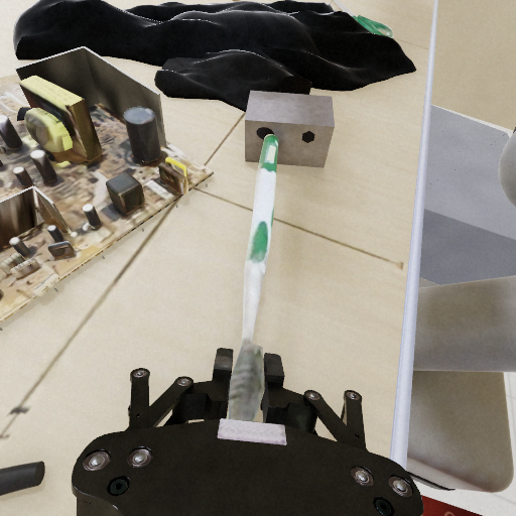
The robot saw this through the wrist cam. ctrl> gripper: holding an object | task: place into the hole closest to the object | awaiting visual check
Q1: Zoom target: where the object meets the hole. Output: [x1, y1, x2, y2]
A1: [230, 90, 340, 200]
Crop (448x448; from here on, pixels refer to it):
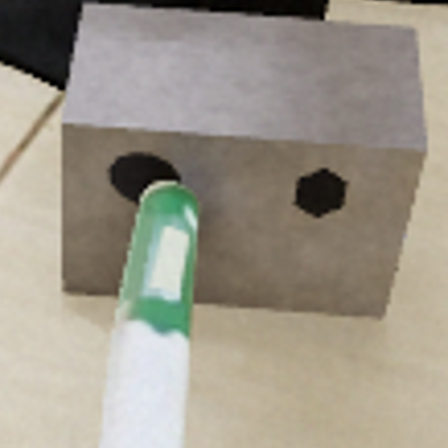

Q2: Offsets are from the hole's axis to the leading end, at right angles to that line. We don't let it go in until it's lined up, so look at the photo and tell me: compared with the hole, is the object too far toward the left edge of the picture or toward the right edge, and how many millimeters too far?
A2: Toward the right edge, 5.2 mm

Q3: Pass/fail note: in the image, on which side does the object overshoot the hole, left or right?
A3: Right

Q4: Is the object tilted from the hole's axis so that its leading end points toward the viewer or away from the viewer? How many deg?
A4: toward, 1°

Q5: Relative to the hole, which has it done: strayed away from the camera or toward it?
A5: away

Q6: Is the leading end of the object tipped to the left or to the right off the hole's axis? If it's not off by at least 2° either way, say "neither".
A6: neither

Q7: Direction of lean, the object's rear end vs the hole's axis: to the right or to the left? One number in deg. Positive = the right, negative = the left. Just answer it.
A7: -1

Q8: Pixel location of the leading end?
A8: (170, 202)

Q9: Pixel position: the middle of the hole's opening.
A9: (145, 179)

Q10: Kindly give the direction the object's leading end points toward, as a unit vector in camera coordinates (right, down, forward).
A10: [0.10, -0.83, 0.55]

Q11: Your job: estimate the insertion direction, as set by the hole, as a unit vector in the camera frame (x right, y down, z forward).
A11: [0.09, -0.82, 0.56]

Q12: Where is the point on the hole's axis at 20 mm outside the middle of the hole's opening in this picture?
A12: (137, 246)

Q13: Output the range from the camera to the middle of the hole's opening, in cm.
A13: 25.1 cm

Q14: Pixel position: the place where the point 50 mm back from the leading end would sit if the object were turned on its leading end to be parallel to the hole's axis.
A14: (152, 386)

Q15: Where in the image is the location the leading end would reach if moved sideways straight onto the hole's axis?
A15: (144, 189)

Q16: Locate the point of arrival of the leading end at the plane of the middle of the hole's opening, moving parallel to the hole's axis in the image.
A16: (171, 192)

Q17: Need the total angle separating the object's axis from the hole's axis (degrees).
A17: 1°
